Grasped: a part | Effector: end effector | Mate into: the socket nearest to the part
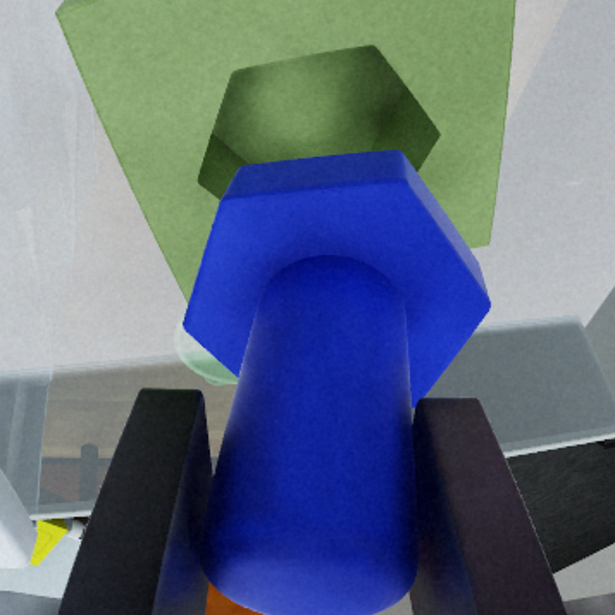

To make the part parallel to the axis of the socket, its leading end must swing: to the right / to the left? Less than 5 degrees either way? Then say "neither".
Left
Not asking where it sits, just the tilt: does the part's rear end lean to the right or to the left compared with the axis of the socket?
Left
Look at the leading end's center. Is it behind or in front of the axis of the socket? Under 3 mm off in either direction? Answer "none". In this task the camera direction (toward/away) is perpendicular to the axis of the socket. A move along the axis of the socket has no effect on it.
none
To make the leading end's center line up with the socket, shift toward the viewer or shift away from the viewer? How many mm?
Toward, 1.8 mm
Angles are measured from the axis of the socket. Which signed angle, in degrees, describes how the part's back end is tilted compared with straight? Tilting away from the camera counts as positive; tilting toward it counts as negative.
-16°
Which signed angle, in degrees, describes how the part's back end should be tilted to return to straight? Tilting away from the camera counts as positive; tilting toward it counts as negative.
+16°
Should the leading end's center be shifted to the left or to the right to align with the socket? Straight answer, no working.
Right
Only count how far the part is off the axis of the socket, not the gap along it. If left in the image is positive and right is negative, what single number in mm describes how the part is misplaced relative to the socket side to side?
+2.7 mm
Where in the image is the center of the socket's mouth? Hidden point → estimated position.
(319, 154)
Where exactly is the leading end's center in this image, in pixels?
(335, 272)
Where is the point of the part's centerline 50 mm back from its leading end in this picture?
(309, 534)
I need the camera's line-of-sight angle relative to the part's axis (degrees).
33 degrees
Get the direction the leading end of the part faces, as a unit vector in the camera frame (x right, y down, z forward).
[0.05, -0.65, 0.76]
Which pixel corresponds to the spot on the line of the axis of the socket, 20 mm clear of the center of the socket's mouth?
(336, 213)
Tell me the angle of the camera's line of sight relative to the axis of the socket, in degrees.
35 degrees
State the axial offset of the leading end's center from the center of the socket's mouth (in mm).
32.9 mm
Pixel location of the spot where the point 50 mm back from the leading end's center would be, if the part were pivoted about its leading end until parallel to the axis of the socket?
(404, 563)
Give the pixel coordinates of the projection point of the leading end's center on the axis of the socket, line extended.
(349, 262)
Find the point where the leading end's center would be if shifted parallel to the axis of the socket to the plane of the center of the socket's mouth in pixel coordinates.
(309, 164)
